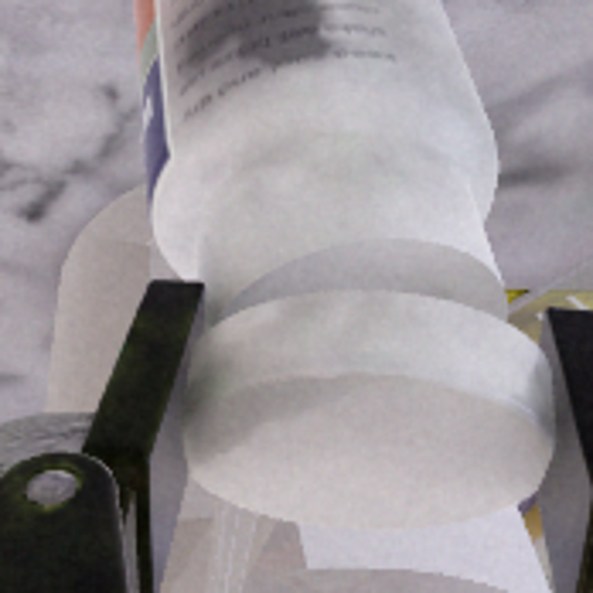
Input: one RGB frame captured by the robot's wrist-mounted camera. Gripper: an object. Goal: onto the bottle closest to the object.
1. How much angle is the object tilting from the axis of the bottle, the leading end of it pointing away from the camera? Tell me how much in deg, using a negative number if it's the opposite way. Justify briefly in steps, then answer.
If it were straight, the object would be seen about 58° from end-on
It's seen about 63° from end-on
Its back end leans 63 - 58 = 5° further from the camera, so its leading end points nearer to the camera
So: -5
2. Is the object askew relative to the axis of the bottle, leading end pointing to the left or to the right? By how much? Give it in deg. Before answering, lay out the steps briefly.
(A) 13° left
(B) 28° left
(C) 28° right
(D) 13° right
Leading end at [368, 384]
10 mm back along its center line: [365, 459]
If it were straight, that would be at [383, 453]
The difference has a component of 18.6 px to the left
At about 8.2 px/mm, that's 18.6 / 8.2 = 2.3 mm
Its back end leans asin(2.3 / 10) = 13° that way, so its leading end points to the right
So: D
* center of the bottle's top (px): [359, 341]
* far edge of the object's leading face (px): [388, 460]
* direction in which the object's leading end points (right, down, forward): [0.03, -0.77, 0.63]
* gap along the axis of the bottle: 7.2 mm
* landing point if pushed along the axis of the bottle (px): [358, 338]
